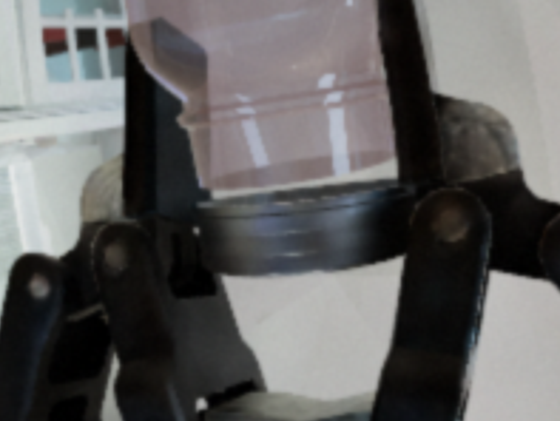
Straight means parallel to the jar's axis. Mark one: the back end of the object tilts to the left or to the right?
left

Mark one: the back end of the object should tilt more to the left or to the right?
right

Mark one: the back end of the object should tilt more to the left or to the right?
right

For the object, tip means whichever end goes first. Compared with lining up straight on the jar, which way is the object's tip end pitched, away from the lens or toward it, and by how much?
Away from the lens, 5.3°

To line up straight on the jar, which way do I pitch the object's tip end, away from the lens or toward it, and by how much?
Toward the lens, 5.3°
